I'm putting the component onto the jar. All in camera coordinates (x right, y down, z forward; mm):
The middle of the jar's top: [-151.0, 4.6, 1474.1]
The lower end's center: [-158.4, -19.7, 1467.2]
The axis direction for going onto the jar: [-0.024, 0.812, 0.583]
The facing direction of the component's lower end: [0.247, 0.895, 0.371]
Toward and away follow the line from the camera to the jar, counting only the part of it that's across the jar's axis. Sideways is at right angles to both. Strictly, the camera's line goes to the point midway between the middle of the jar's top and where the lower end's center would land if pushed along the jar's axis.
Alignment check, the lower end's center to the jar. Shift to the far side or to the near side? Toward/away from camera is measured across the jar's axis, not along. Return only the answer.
near side
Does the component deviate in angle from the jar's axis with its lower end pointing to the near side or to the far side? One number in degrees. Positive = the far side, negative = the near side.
-15
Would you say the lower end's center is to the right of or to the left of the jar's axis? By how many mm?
left, 7 mm
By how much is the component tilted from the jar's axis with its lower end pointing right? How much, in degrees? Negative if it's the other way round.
14
